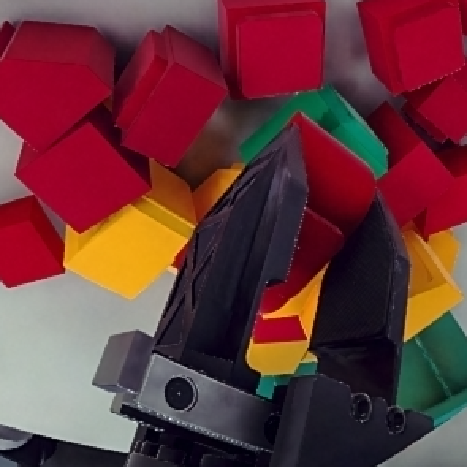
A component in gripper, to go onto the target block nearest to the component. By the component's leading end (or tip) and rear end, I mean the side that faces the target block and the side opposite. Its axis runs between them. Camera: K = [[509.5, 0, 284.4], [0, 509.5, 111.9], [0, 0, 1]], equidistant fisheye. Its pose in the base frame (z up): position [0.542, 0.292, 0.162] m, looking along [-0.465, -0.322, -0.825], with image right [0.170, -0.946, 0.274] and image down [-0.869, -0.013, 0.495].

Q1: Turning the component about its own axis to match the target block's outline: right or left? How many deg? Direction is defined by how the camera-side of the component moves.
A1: 6 deg right
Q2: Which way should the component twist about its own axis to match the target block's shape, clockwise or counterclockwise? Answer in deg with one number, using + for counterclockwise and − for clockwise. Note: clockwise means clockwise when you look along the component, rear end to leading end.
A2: -6
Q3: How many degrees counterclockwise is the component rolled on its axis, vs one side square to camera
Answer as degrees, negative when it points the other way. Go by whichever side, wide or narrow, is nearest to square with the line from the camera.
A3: 31
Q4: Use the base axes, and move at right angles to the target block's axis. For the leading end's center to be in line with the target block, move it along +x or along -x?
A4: +x
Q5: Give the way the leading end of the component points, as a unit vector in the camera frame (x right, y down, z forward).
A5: [-0.22, -0.31, 0.93]
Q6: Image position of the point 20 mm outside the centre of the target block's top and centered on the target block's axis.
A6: (346, 219)
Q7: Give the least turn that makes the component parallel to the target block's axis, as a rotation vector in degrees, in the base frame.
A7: [5, -12, 0]
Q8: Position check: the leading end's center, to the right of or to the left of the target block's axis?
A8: Left
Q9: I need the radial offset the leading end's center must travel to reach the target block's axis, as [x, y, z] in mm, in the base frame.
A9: [2.9, -22.8, 0.0]
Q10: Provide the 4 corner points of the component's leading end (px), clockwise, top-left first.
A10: (298, 109), (368, 164), (247, 298), (173, 257)
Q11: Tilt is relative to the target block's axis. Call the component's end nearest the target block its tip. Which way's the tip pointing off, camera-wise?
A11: Away from the camera.
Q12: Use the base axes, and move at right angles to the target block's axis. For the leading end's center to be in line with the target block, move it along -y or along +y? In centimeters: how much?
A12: 2.3 cm -y
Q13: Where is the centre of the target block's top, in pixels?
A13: (325, 182)
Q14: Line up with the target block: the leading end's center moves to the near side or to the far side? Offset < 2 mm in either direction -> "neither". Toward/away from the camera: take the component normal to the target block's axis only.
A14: Far side
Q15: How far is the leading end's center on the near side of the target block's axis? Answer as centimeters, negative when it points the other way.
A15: 0.9
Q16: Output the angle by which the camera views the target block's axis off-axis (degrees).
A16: 44
